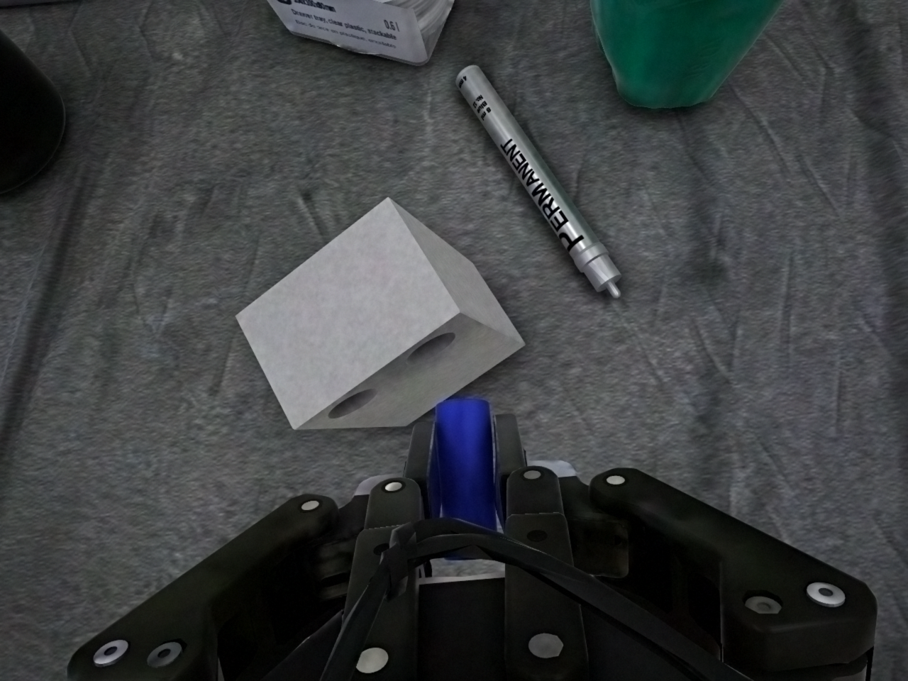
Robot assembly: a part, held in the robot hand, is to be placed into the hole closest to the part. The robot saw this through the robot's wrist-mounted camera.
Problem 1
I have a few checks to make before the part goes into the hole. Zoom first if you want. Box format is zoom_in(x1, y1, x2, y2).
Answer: zoom_in(300, 210, 680, 590)
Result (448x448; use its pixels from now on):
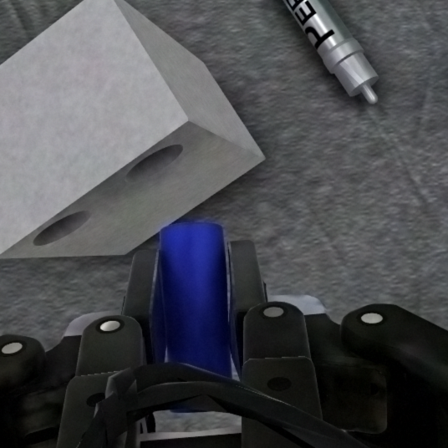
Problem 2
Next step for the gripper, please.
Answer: Tilt the part's back end 27 deg to the right, pivoting on its leading end. Then slide it straight in.
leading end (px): (191, 227)
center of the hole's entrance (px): (154, 163)
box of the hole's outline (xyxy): [124, 144, 183, 182]
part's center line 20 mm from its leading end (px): (195, 305)
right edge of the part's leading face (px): (223, 225)
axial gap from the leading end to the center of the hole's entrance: 20.0 mm
